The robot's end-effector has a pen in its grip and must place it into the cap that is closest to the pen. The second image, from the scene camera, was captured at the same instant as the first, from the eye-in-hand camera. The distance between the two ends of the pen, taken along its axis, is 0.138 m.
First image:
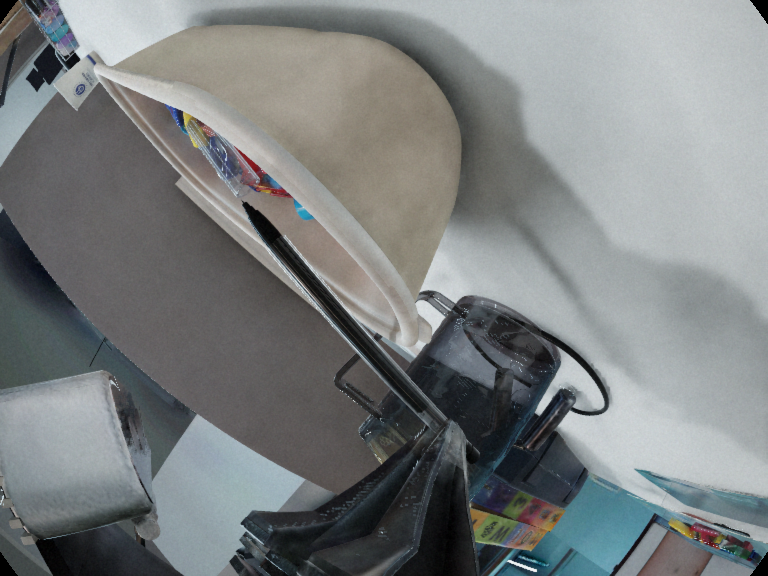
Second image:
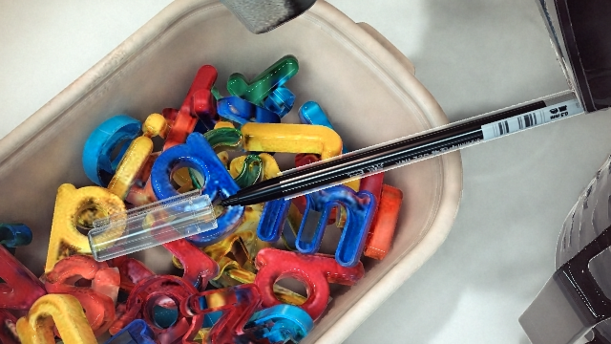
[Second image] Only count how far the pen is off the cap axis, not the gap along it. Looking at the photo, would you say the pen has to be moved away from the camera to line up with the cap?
Yes

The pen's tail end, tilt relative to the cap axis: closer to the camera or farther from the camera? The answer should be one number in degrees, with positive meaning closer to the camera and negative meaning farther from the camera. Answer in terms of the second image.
0

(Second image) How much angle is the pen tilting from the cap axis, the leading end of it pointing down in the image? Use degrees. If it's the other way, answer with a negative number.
0

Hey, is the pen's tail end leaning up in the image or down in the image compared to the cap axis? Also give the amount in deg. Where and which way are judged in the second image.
0°
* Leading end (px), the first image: (241, 199)
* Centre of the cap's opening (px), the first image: (248, 188)
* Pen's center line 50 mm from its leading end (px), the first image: (333, 310)
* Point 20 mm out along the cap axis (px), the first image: (283, 231)
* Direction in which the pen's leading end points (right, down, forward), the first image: [-0.63, -0.75, -0.17]
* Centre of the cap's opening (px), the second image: (212, 210)
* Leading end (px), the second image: (215, 205)
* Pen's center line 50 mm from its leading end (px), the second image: (380, 157)
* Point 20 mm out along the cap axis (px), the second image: (277, 191)
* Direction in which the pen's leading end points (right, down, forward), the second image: [-0.96, 0.28, -0.03]
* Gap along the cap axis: 2 mm
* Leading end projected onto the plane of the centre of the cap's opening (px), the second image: (210, 207)
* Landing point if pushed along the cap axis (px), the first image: (238, 196)

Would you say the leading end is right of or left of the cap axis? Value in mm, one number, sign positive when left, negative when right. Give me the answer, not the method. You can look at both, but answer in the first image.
4

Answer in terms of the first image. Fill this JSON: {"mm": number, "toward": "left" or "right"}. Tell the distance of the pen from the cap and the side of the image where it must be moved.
{"mm": 4, "toward": "right"}
